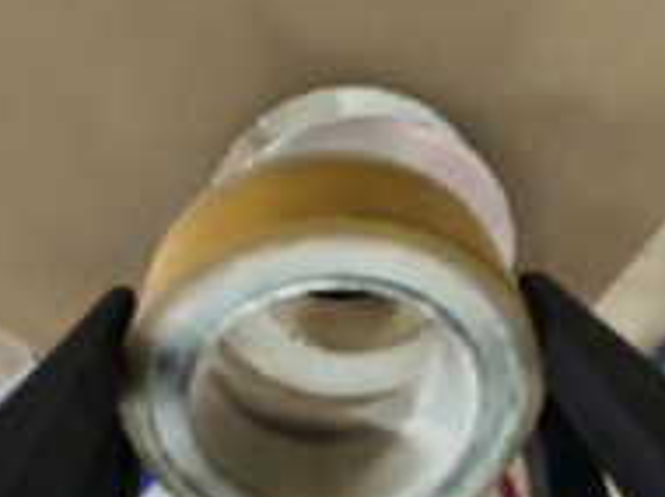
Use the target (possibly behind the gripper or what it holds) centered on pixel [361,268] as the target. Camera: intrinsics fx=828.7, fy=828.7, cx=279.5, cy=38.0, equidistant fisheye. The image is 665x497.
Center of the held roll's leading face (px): (327, 317)
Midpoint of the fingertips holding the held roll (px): (328, 316)
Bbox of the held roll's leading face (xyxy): [147, 148, 505, 454]
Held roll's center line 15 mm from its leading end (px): (331, 376)
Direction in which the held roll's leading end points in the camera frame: [0.02, -0.20, 0.98]
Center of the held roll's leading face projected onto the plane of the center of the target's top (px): (315, 254)
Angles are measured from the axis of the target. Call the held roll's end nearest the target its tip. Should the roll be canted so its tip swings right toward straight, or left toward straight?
Left
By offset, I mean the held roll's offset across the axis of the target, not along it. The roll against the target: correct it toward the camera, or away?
away
